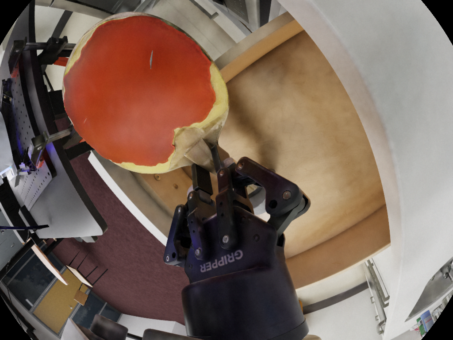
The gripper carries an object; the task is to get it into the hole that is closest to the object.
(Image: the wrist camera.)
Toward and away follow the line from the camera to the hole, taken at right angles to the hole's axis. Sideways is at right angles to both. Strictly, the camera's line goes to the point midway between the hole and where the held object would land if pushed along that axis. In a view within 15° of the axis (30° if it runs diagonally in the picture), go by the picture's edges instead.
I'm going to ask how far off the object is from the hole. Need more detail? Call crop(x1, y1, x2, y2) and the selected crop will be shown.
crop(190, 110, 300, 220)
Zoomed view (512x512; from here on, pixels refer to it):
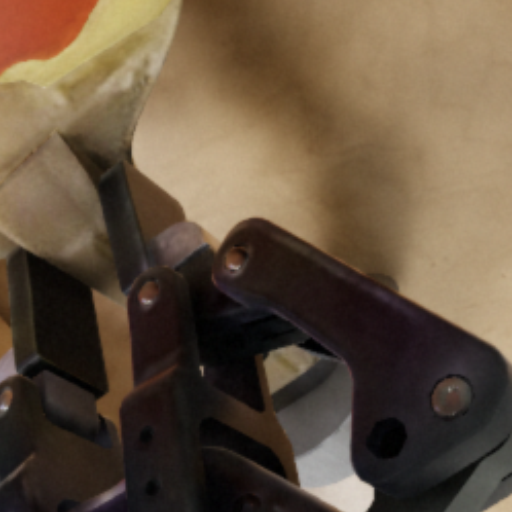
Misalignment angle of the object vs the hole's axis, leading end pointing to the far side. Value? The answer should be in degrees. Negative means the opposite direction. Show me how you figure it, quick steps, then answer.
If it were straight, the object would be seen about 44° from end-on
It's seen about 44° from end-on
Its back end leans 44 - 44 = 0°
Answer: 0
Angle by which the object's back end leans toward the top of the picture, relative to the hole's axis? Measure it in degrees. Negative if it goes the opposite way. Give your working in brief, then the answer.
Leading end at (281, 353)
50 mm back along its center line: (170, 270)
If it were straight, that would be at (170, 272)
The difference has a component of 2.1 px toward the top of the picture
At about 3.94 px/mm, that's 2.1 / 3.94 = 0.5 mm
Its back end leans asin(0.5 / 50) = 1° that way, so its leading end points toward the bottom of the picture
Answer: 1
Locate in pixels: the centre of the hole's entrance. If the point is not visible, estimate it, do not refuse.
(283, 363)
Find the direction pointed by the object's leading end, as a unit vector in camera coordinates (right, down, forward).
[0.65, 0.48, 0.60]
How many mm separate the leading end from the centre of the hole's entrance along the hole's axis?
5.1 mm
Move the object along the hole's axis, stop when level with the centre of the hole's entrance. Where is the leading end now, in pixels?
(291, 360)
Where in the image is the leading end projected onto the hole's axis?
(274, 356)
